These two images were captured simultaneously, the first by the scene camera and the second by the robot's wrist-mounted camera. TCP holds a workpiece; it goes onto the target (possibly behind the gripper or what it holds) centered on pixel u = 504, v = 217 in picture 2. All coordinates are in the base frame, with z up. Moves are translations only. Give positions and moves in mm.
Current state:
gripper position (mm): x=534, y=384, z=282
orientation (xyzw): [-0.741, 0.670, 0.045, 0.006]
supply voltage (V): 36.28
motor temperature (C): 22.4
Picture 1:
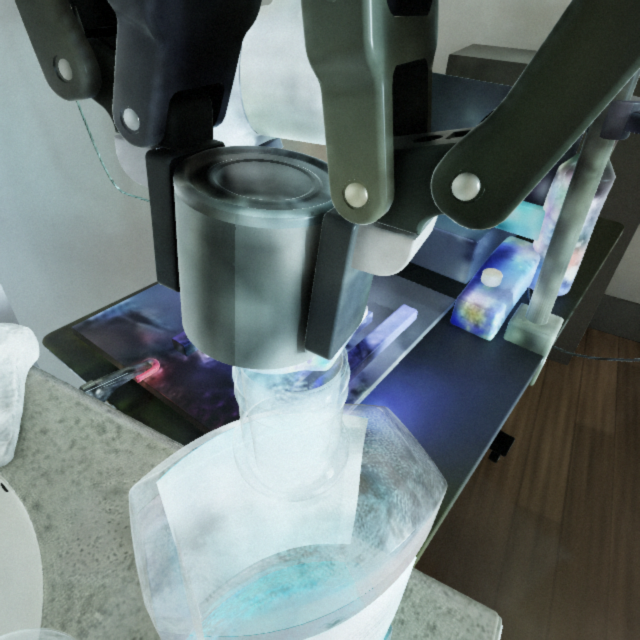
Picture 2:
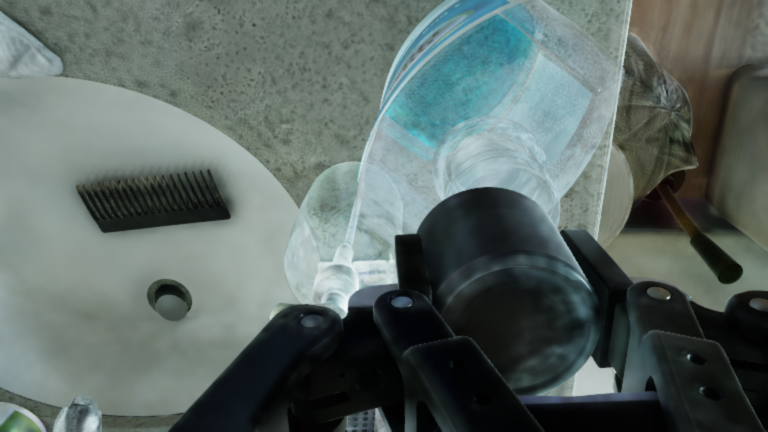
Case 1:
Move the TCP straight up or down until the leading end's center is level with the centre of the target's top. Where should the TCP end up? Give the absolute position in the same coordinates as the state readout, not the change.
x=534, y=384, z=268

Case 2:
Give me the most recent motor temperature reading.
22.4 C

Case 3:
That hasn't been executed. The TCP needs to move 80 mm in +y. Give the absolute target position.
x=534, y=464, z=282
